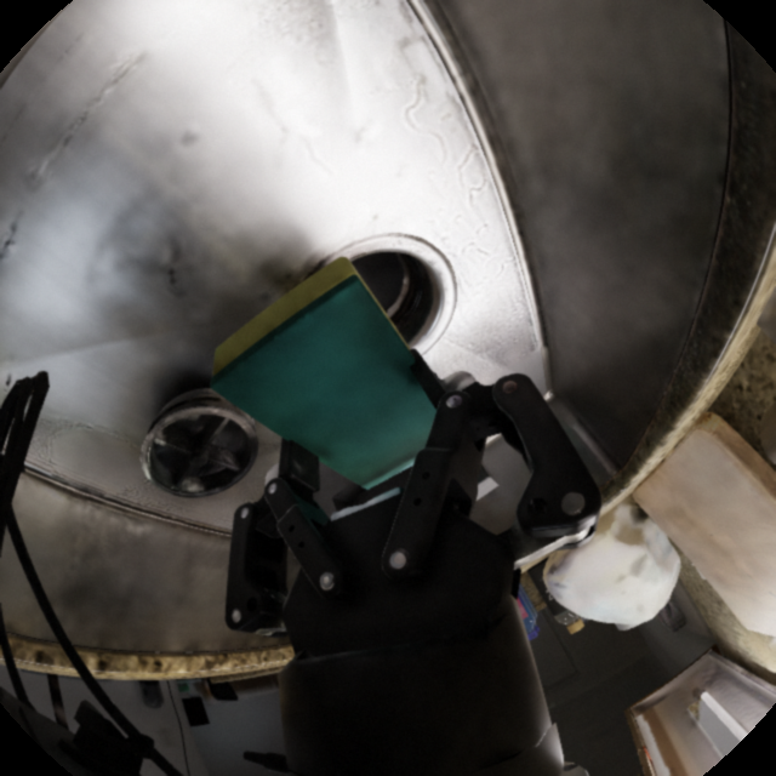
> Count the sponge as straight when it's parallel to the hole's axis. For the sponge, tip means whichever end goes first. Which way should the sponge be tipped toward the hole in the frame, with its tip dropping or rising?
rising
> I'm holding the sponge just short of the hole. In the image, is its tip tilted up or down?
Down
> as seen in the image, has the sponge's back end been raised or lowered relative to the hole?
it's been raised.
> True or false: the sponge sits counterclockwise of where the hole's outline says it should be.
False.
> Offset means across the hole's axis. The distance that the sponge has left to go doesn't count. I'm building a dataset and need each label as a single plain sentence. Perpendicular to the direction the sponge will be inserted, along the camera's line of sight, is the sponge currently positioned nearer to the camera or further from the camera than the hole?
It is positioned nearer to the camera.
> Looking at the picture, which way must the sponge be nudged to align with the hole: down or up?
Down
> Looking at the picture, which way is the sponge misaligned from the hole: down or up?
Up
